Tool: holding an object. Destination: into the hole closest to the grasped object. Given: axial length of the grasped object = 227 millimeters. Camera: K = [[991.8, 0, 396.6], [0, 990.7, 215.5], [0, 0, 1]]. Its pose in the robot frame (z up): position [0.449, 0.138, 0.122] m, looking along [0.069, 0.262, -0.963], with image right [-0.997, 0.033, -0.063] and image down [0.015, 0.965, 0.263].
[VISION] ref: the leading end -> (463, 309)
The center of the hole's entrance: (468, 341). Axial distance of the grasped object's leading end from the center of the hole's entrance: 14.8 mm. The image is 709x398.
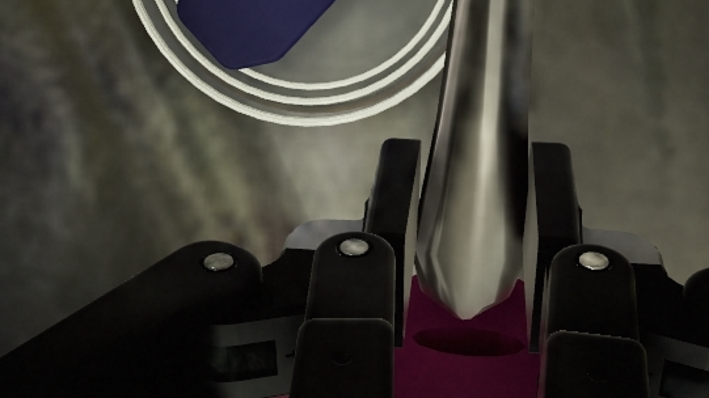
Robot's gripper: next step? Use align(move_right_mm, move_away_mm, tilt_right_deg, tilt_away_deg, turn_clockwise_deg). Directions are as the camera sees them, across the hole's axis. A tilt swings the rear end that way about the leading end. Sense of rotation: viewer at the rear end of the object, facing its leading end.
align(1.8, 3.3, 0, -6, 0)

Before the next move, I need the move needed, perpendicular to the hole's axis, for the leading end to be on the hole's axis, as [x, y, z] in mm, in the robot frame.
[-2.2, -1.4, -2.8]

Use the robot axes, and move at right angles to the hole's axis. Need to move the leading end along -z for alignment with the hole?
Yes

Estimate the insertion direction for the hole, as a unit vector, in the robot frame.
[0.08, 0.86, -0.50]
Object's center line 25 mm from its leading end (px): (473, 214)
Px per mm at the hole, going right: 4.6
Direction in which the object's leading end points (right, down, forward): [-0.03, 0.77, 0.63]
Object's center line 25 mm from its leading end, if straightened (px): (472, 223)
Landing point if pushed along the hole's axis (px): (458, 353)
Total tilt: 6.0°
